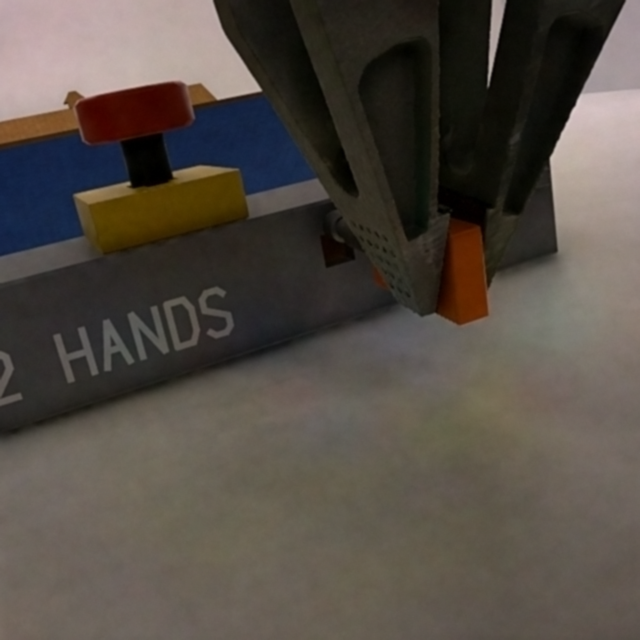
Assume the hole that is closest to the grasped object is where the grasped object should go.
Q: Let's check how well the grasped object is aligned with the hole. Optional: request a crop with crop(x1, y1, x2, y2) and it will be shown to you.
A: crop(280, 140, 450, 310)
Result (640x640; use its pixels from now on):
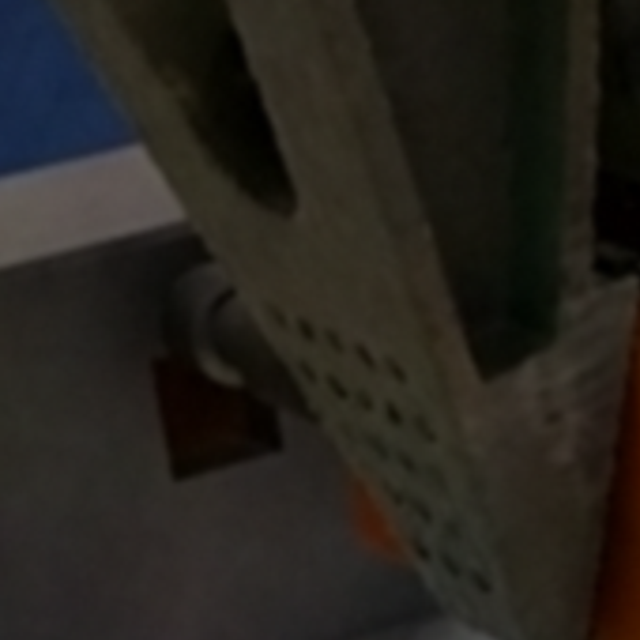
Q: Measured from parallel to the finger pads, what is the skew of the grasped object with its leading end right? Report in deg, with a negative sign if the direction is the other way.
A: 0
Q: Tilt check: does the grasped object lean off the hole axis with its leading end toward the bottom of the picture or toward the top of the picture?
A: up
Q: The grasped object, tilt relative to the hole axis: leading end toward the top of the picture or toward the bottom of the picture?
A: up
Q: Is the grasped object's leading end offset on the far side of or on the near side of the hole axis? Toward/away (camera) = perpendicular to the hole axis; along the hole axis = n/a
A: near side
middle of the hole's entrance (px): (217, 406)
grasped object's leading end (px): (207, 316)
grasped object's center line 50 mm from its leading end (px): (561, 455)
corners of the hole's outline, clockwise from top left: (149, 361), (262, 329), (283, 450), (172, 483)
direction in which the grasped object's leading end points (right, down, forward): [-0.39, -0.28, 0.88]
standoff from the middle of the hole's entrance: 1.0 mm
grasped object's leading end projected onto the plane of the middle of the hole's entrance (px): (201, 315)
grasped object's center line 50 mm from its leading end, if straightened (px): (569, 407)
